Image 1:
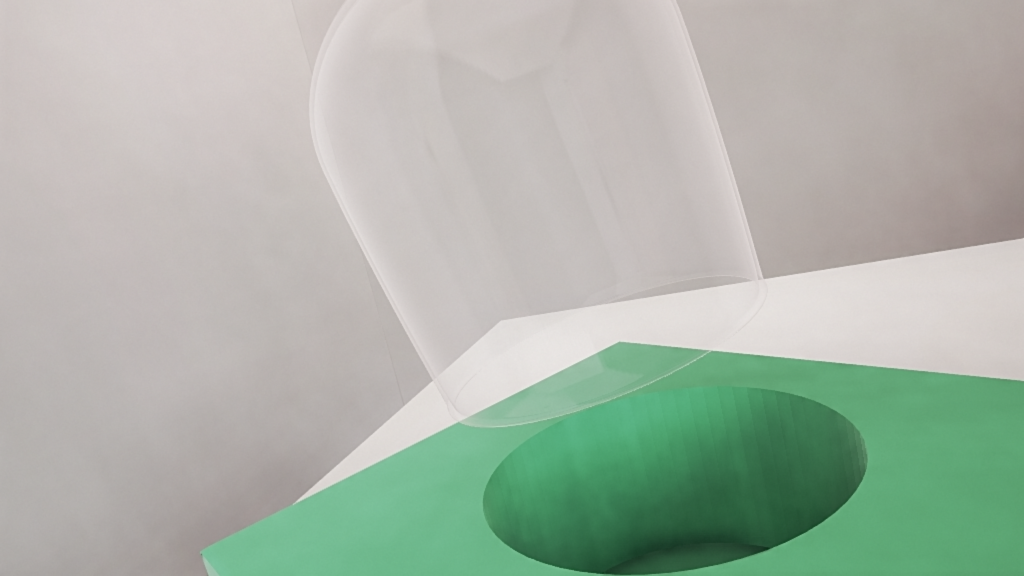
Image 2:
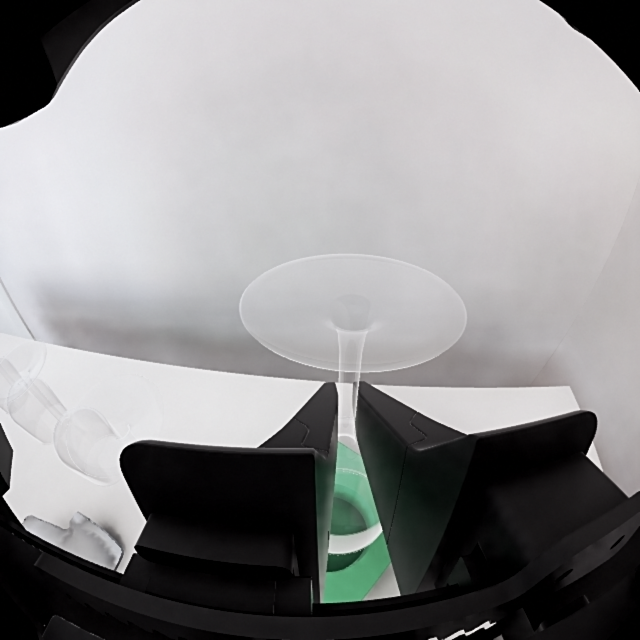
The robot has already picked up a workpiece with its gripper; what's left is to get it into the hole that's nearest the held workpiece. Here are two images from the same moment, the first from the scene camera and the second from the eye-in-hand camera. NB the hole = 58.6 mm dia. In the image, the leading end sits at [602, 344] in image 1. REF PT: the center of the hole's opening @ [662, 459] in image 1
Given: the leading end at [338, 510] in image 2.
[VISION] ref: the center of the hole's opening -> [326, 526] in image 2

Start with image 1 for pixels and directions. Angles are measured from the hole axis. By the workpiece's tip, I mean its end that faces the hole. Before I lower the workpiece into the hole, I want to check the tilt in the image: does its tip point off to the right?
Yes
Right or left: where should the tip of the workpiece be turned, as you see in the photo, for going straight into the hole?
left
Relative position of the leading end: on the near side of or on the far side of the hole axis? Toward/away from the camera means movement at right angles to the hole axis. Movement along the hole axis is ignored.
far side
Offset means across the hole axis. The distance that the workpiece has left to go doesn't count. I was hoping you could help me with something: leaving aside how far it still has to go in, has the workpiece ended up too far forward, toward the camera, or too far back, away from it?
back
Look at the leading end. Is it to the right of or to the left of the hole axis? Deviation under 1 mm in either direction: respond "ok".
left
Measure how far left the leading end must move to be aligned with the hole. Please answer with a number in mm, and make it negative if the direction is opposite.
-5
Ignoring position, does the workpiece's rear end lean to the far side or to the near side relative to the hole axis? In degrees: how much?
far side, 1.0°
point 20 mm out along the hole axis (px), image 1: [636, 340]
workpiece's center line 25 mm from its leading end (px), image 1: [543, 202]
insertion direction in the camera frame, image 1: [0.24, 0.95, 0.19]
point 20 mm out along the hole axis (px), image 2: [327, 520]
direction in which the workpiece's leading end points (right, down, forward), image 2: [0.00, 0.84, 0.54]
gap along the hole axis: 19 mm
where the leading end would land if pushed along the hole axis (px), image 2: [336, 516]
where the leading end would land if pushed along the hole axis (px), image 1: [625, 447]
